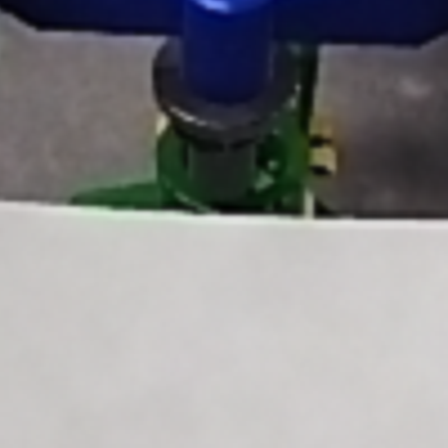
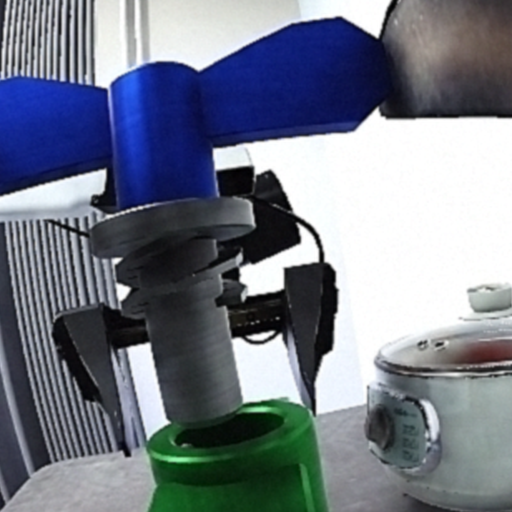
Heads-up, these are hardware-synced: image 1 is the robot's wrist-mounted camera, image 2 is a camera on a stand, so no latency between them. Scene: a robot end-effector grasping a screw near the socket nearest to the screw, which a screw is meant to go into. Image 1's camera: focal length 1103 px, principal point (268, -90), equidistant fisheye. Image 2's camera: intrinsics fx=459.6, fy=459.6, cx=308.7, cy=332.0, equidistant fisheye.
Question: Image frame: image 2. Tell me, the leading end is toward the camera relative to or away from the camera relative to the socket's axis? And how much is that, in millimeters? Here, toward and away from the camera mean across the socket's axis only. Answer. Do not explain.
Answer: Toward, 10.1 mm

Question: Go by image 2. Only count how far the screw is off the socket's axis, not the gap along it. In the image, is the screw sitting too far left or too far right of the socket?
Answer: Left

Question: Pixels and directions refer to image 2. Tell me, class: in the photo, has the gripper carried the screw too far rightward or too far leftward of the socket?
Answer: It has carried it too far leftward.
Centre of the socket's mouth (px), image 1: (233, 151)
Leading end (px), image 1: (221, 179)
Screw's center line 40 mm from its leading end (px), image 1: (227, 29)
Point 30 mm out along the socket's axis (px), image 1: (239, 44)
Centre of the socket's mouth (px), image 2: (227, 425)
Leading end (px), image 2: (206, 418)
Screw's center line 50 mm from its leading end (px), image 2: (156, 94)
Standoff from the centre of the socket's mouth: 4.8 mm
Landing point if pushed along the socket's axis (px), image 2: (213, 447)
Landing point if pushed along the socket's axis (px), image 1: (220, 194)
